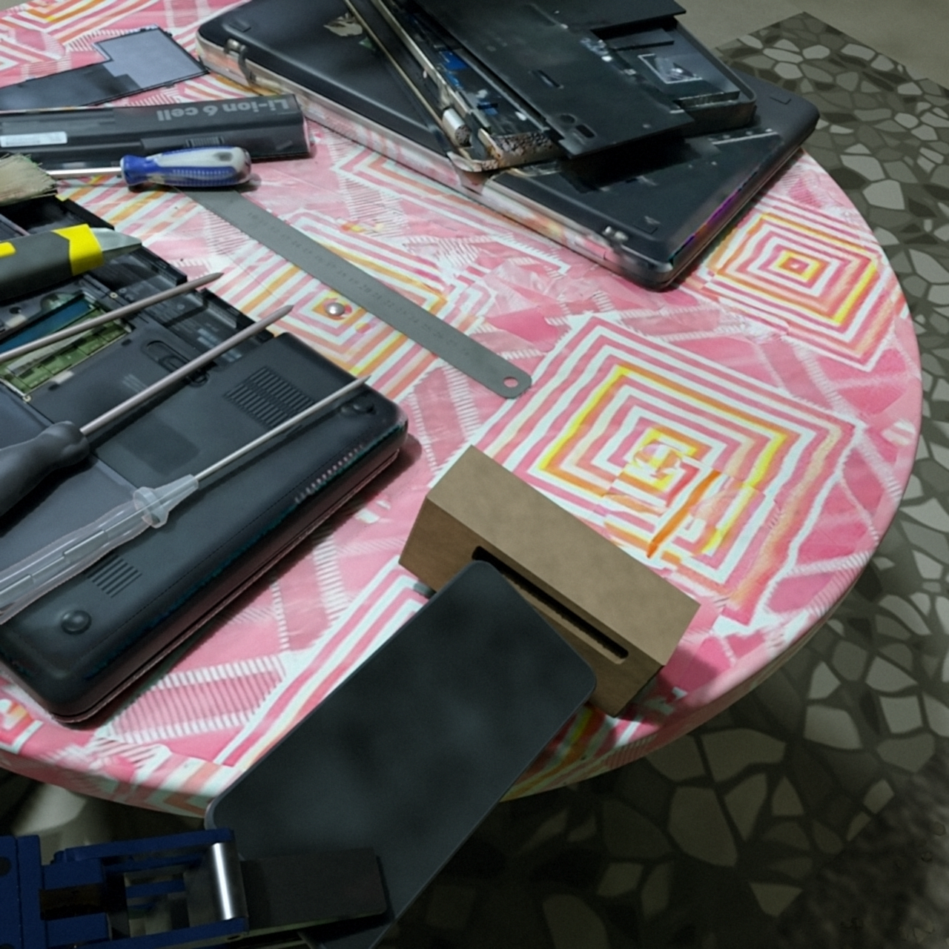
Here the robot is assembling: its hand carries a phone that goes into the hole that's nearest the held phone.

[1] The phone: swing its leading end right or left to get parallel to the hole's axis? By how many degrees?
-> left, 7 degrees
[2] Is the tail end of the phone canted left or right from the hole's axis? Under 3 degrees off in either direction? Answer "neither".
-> left
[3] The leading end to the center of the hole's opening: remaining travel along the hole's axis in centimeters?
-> 0.83 cm
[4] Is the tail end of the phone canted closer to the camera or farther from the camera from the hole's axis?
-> closer
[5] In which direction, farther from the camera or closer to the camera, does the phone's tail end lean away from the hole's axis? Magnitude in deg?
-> closer, 2 degrees
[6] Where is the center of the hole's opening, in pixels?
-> (548, 605)
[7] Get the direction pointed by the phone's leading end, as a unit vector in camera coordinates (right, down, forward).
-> [0.60, -0.51, 0.61]
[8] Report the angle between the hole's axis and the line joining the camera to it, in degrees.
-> 56 degrees
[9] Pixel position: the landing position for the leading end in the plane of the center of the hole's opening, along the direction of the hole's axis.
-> (548, 605)
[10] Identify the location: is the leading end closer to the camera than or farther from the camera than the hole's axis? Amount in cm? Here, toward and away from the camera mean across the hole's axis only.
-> 0.00 cm
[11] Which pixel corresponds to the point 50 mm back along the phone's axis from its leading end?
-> (467, 692)
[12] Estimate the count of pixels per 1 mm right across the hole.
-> 2.3
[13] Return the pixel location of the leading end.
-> (539, 618)
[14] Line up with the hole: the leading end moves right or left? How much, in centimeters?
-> 0.00 cm
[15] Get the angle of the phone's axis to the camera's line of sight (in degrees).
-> 55 degrees
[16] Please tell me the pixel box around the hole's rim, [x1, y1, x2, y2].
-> [469, 543, 631, 666]
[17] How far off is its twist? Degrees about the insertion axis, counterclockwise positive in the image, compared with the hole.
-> -8
